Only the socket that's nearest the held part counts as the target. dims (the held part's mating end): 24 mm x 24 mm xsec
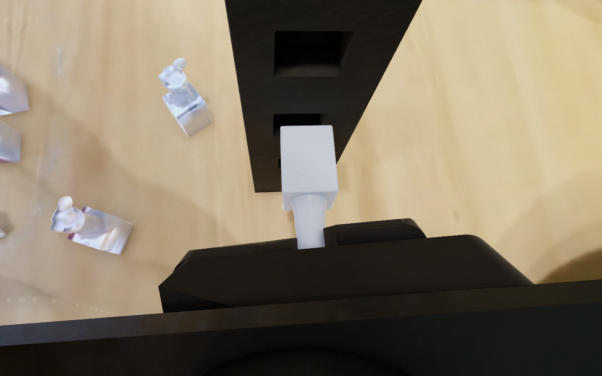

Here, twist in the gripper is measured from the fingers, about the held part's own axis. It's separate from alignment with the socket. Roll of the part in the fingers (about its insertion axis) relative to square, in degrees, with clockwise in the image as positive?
7.8°

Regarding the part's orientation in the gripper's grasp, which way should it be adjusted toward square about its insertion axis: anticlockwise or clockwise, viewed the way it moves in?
Anticlockwise

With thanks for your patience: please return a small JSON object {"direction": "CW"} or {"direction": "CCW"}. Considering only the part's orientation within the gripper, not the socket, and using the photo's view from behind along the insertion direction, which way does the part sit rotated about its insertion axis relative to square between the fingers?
{"direction": "CW"}

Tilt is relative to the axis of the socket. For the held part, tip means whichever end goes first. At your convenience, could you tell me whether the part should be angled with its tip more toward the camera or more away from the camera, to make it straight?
Toward

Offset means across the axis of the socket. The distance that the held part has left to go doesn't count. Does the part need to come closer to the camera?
Yes.

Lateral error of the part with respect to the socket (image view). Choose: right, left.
Right

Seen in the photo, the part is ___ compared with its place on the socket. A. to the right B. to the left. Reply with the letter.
A
